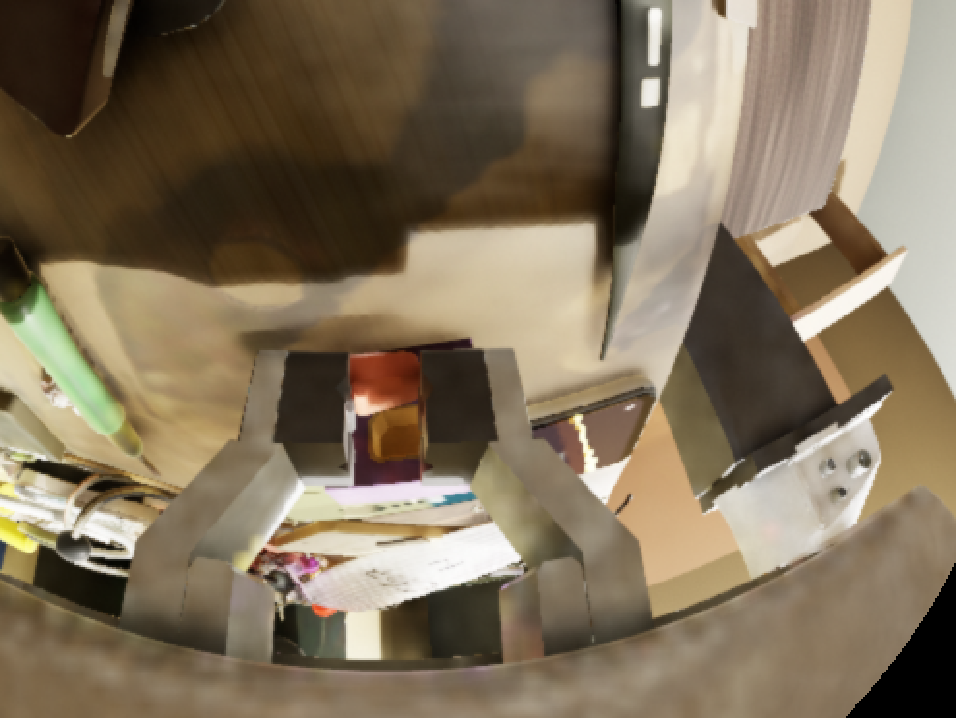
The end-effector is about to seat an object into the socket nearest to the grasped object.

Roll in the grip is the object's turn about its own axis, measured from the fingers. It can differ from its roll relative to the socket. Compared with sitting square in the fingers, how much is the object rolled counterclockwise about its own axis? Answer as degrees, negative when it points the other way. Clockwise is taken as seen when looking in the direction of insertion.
+16.2
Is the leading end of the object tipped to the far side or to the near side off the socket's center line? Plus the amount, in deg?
5.1 deg to the far side
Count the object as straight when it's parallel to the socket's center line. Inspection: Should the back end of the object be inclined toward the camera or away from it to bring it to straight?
The back end should be inclined 5.1° away from the camera.
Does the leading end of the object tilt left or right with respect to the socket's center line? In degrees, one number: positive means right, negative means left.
-5.0
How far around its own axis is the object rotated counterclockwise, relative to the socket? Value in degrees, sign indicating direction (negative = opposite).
+13.4
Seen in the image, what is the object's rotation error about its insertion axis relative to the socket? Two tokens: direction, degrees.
anticlockwise 13.4
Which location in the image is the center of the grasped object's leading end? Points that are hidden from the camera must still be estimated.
(385, 397)
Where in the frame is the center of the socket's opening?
(414, 430)
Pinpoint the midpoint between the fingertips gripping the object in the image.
(386, 365)
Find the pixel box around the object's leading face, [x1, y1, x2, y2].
[351, 377, 420, 418]
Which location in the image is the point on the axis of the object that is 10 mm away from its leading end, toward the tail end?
(381, 371)
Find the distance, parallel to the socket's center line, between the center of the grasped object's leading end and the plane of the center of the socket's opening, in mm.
16.9 mm
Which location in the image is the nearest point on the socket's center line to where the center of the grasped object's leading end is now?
(401, 393)
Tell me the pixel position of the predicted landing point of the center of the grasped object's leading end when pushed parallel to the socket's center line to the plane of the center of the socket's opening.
(400, 433)
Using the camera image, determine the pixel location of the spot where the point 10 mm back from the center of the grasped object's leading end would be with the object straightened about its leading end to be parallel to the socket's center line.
(374, 369)
